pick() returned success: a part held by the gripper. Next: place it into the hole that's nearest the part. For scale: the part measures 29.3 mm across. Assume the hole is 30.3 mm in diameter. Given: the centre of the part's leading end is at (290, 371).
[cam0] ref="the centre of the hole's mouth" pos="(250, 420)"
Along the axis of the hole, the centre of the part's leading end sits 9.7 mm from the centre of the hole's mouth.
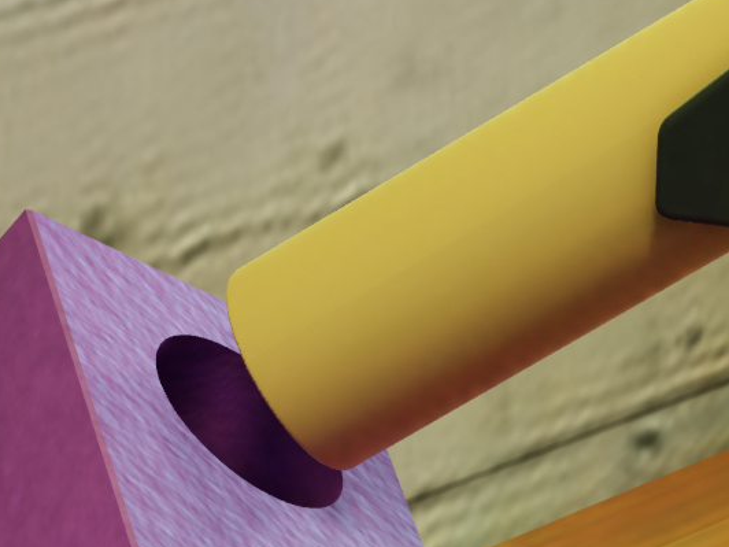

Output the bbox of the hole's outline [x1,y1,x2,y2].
[155, 334, 343, 508]

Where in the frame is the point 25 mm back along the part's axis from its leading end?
(452, 277)

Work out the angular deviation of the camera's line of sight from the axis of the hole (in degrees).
65

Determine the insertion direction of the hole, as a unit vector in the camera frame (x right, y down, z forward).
[-0.63, 0.69, 0.37]

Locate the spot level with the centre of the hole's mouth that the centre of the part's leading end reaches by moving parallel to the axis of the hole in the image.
(244, 422)

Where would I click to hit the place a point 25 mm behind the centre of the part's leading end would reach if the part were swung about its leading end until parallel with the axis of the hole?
(412, 236)

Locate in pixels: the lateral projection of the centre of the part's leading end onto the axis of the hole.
(296, 369)

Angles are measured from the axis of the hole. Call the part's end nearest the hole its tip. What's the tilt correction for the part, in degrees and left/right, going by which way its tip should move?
17° right

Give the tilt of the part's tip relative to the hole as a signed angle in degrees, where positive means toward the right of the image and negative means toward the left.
-17°

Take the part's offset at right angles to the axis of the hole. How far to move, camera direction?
1.5 mm away from the camera.

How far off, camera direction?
1.5 mm too close to the camera.
